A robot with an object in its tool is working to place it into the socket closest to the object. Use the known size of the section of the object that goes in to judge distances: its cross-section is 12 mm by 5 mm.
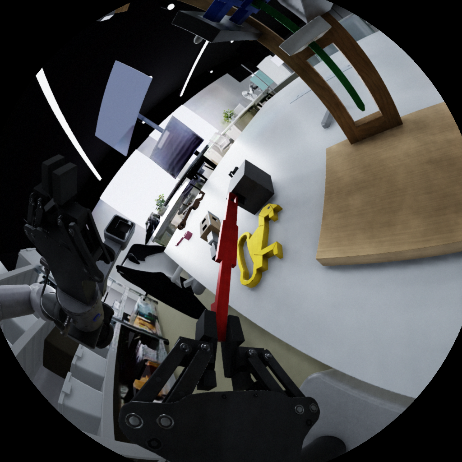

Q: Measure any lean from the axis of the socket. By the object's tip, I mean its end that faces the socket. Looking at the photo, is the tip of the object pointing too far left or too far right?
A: It's pointing too far left.

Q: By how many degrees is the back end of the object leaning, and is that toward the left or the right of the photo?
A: 2°, toward the right.

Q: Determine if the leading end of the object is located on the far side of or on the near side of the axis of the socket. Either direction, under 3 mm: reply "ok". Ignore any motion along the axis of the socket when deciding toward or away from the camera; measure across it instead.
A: Near side

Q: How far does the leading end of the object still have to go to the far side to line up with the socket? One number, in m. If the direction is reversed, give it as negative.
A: +0.0066

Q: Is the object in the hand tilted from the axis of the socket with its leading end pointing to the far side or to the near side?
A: Far side

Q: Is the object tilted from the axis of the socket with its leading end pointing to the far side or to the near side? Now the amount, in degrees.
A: 2° to the far side

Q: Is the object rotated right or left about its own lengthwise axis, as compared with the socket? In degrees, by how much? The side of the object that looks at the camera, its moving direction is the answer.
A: Unclear from this view: somewhere between 24° left and 5° right. I'd look again from closer, or from another side.

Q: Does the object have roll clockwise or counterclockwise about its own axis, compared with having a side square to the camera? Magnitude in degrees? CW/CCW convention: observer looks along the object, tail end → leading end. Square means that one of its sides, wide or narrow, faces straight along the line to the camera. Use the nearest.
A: Unclear from this view: somewhere between 37° clockwise and 7° clockwise. A closer look or another angle would help.

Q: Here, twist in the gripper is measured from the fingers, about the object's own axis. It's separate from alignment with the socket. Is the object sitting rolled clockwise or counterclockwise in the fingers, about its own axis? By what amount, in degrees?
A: Can't tell exactly from this view: probably between 10° clockwise and 19° counterclockwise. A closer look or another angle would help.
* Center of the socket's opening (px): [240, 198]
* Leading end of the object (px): [233, 194]
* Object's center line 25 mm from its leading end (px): [231, 205]
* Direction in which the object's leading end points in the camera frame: [0.06, -0.67, 0.74]
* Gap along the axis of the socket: 0.0020 m
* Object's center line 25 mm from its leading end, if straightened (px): [231, 206]
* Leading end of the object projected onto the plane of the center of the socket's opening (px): [233, 193]
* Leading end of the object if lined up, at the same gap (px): [240, 199]
